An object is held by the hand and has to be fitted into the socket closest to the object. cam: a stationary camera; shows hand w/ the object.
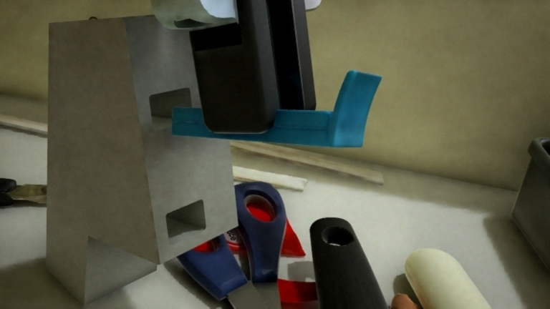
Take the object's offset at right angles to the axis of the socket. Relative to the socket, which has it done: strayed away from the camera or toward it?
away

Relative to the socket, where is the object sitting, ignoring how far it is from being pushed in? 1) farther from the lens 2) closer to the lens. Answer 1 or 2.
1

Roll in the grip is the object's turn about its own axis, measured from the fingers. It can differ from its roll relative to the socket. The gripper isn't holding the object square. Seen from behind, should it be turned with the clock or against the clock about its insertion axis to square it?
It should be turned against the clock.

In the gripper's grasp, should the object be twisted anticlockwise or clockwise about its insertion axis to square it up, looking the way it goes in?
Anticlockwise

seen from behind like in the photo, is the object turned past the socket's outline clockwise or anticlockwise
clockwise

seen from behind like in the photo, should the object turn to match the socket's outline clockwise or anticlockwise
anticlockwise

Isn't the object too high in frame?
No

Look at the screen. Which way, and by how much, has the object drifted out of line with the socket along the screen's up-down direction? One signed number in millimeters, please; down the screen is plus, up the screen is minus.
+3.4 mm

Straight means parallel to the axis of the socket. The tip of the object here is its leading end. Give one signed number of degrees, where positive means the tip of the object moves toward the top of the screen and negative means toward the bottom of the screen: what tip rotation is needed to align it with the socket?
3
